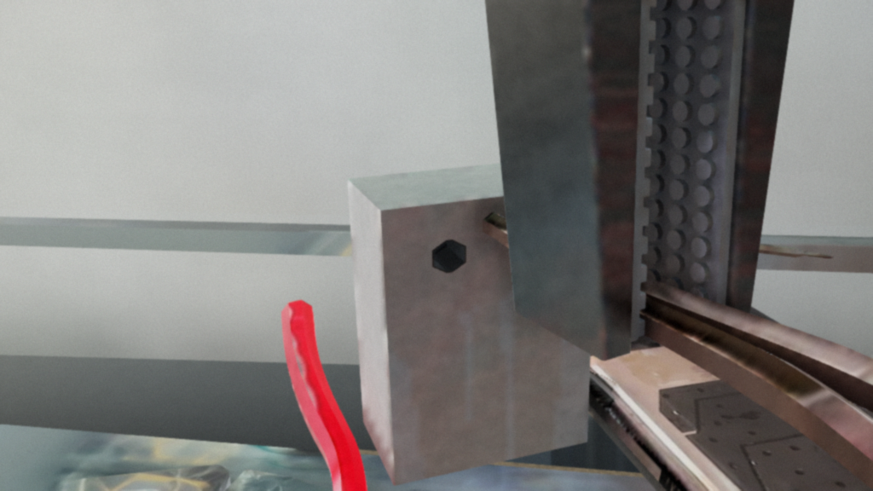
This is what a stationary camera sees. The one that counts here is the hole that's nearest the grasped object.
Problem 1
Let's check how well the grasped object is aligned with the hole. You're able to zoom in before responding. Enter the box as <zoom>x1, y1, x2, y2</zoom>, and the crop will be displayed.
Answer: <zoom>380, 100, 590, 310</zoom>
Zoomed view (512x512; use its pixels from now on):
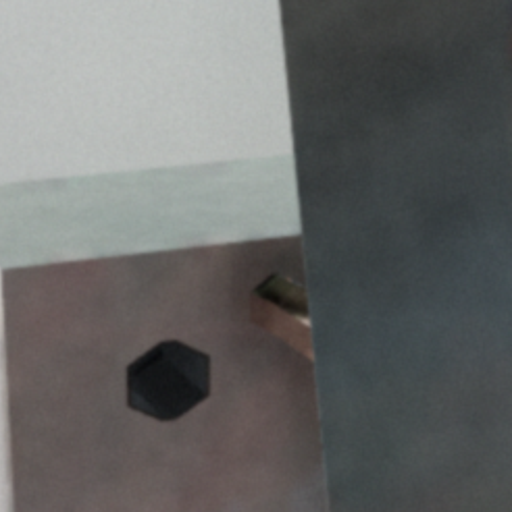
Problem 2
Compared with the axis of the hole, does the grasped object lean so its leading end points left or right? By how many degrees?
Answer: 7° left
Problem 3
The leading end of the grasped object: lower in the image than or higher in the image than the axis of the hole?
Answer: higher
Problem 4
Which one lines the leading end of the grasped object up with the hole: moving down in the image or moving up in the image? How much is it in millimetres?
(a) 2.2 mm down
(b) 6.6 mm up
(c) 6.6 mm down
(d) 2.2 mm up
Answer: c
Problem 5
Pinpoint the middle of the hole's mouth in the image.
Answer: [168, 380]
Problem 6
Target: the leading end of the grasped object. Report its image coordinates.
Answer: [274, 302]
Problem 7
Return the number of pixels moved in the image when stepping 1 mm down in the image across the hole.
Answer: 11.0
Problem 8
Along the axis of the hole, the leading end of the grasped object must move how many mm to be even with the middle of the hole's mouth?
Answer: 1.5 mm
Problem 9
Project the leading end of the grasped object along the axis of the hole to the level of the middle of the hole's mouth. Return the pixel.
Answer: [267, 298]
